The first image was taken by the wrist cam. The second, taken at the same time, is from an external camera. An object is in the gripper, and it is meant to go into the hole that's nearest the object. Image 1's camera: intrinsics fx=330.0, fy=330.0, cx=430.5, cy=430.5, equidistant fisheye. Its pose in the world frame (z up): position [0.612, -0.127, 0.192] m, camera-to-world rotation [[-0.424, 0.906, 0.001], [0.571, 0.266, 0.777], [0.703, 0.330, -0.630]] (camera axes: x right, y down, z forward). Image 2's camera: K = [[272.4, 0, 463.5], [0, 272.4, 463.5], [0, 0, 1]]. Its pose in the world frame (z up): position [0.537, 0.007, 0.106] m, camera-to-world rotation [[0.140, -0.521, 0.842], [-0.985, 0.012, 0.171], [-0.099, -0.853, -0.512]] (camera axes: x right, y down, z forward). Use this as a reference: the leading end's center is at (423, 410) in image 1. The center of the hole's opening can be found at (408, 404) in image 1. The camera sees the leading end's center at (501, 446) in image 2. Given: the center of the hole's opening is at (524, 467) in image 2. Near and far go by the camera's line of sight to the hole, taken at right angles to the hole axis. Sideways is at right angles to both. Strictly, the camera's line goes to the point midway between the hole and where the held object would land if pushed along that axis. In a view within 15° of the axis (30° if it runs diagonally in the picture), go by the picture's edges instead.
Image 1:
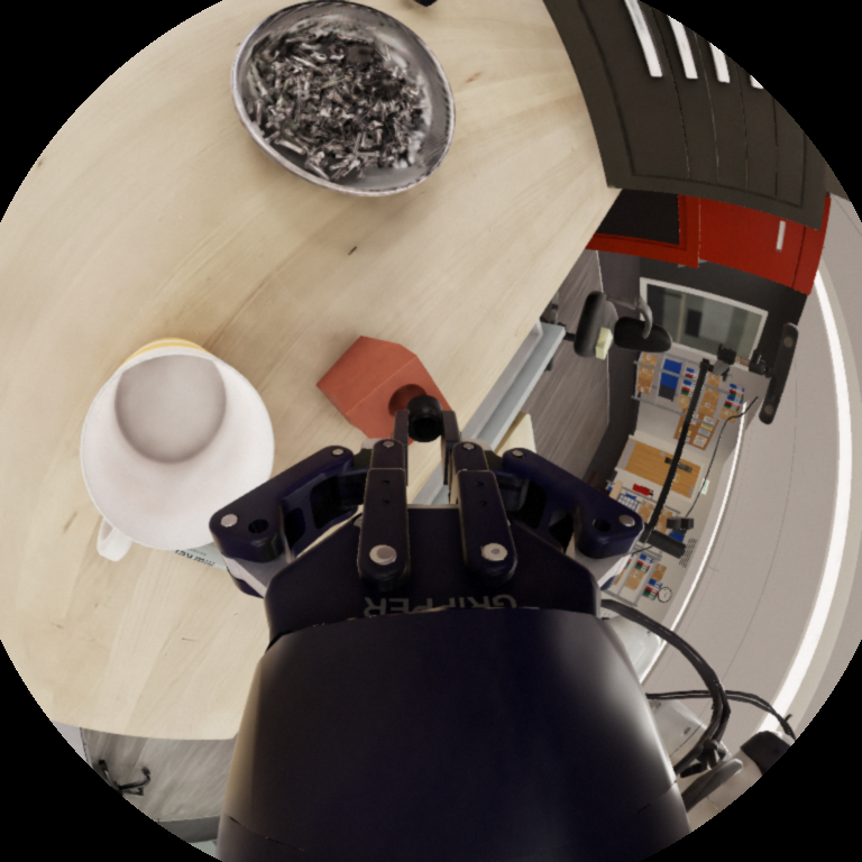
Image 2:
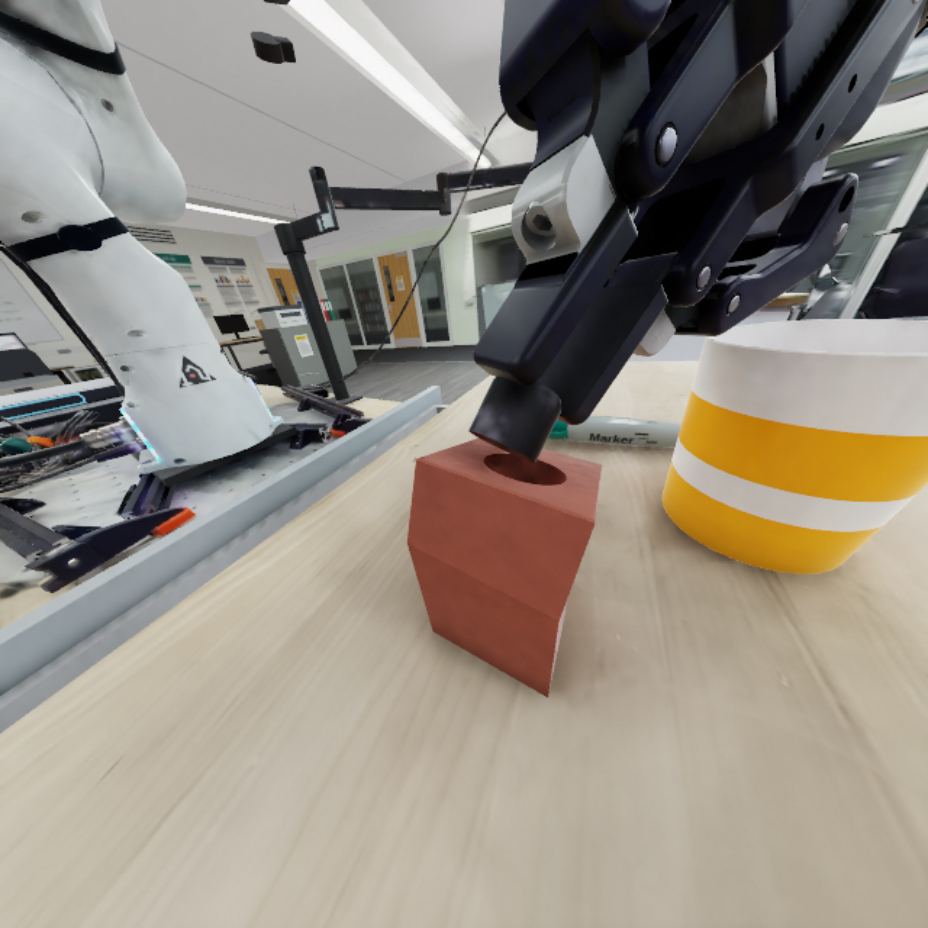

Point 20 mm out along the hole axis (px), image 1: (423, 419)
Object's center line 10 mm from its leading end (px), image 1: (424, 420)
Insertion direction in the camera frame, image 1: [-0.44, -0.46, 0.77]
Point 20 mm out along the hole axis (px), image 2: (542, 395)
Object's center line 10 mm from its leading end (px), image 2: (517, 413)
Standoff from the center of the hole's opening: 5.0 mm
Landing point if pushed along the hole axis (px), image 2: (497, 463)
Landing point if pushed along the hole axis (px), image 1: (419, 407)

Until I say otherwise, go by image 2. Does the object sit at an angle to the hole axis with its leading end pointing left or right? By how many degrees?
13° left

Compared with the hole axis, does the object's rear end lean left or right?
Right

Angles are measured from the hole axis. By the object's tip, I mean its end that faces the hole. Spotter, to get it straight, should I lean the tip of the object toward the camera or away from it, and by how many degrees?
Away from the camera, 19°

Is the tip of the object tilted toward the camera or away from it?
toward

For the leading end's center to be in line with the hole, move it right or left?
Right

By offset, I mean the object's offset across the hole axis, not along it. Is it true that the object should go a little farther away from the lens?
Yes

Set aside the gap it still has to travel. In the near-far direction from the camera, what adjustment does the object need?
Move it farther from the camera.

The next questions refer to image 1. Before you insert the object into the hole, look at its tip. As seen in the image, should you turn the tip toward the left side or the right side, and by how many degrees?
The left side, 20 degrees

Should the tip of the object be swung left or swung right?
It should be swung left.
